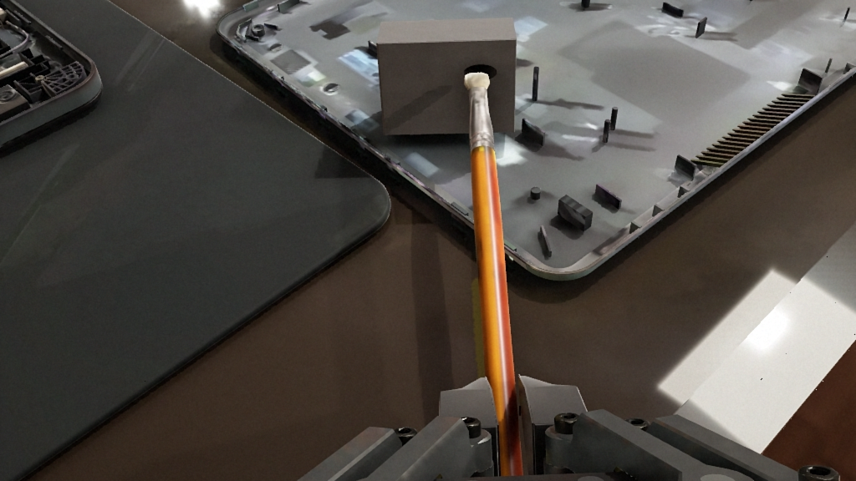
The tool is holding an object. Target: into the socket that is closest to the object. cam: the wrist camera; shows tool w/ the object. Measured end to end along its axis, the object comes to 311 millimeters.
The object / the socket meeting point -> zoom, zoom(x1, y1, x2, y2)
zoom(400, 30, 500, 130)
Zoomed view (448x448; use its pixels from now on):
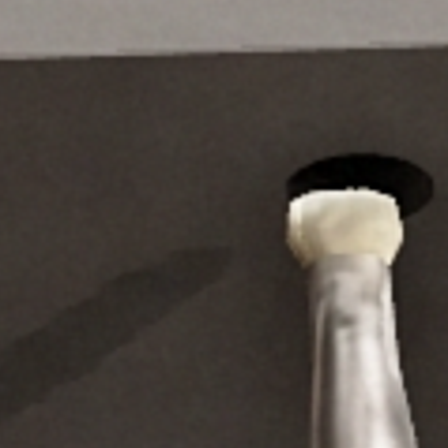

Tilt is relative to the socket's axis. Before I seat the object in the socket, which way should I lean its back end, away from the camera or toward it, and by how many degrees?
Toward the camera, by 18 degrees.

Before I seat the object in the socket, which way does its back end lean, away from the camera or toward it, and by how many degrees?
Away from the camera, by 18 degrees.
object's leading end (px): (341, 192)
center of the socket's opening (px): (359, 190)
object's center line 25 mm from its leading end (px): (356, 389)
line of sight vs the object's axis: 40°
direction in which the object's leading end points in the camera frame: [-0.01, -0.78, 0.63]
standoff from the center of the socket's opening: 4.5 mm
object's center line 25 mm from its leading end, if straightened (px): (349, 310)
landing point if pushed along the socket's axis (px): (340, 172)
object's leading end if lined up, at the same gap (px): (360, 210)
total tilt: 18°
